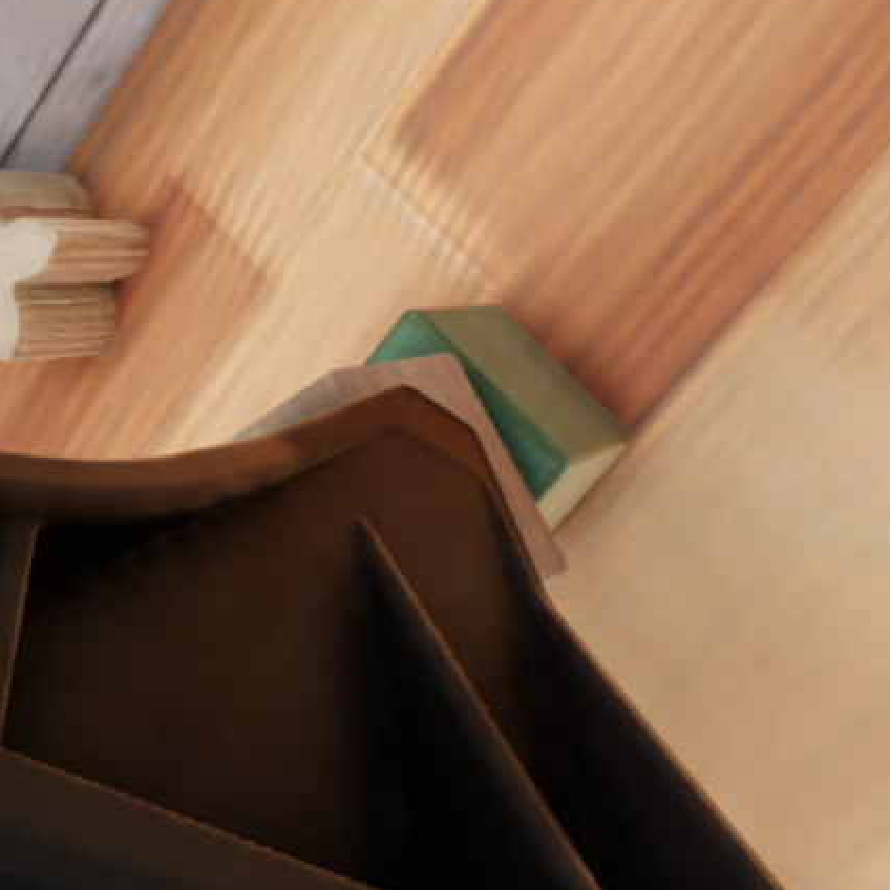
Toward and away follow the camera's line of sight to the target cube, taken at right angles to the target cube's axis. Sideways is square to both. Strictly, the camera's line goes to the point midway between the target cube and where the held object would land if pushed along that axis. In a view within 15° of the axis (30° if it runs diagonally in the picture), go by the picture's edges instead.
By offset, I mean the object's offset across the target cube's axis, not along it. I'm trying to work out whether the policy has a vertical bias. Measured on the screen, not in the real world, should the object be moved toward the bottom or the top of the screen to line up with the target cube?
Top

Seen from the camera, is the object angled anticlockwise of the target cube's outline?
No

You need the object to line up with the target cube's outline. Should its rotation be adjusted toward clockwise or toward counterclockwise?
It should be adjusted toward counterclockwise.
